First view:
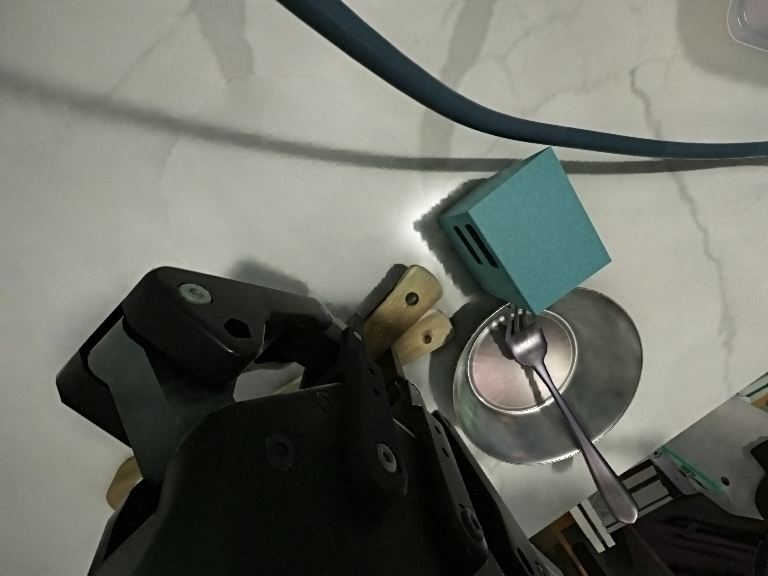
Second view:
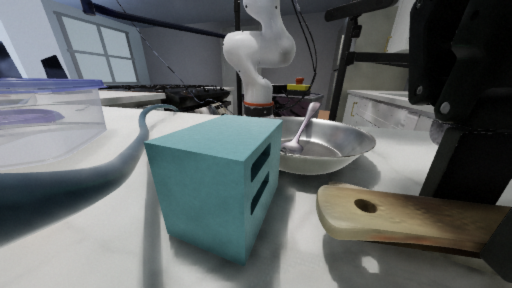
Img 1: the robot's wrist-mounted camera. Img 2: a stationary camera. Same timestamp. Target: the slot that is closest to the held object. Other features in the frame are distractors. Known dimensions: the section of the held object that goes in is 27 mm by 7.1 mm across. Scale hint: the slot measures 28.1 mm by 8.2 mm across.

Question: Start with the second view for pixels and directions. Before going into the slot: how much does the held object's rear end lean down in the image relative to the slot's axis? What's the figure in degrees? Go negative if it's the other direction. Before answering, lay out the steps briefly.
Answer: Leading end at (316, 206)
50 mm back along its center line: (453, 225)
If it were straight, that would be at (467, 244)
The difference has a component of 16.4 px up in the image
At about 2.97 px/mm, that's 16.4 / 2.97 = 5.5 mm
Its rear end leans asin(5.5 / 50) = 6° that way, so its leading end points down in the image
=> -6
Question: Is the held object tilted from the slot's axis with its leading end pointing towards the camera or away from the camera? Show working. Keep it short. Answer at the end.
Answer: Leading end at (316, 206)
50 mm back along its center line: (453, 225)
If it were straight, that would be at (467, 244)
The difference has a component of 10.7 px away from the camera
At about 2.53 px/mm, that's 10.7 / 2.53 = 4.2 mm
Its rear end leans asin(4.2 / 50) = 5° that way, so its leading end points towards the camera
=> Towards
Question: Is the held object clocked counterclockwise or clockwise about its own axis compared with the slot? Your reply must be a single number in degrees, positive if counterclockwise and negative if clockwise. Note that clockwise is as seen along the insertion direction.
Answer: 0
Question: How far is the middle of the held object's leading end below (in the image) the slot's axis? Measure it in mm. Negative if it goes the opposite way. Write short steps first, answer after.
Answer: Leading end at (316, 206), slot at (261, 190)
Gap along the axis ≈ 26.0 mm
Pushed straight in, it lands at (261, 192)
Its miss has a component of 2.3 px down in the image
Scale that way ≈ 2.09 px/mm
Offset = 2.3 / 2.09 = 1.1 mm
=> 1.1
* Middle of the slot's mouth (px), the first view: (468, 245)
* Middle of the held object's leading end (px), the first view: (432, 274)
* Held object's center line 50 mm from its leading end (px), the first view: (375, 332)
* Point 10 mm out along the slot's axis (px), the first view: (454, 256)
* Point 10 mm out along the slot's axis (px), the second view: (281, 195)
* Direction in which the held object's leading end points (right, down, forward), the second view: [-0.98, -0.06, 0.21]
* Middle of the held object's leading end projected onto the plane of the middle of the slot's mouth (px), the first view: (467, 247)
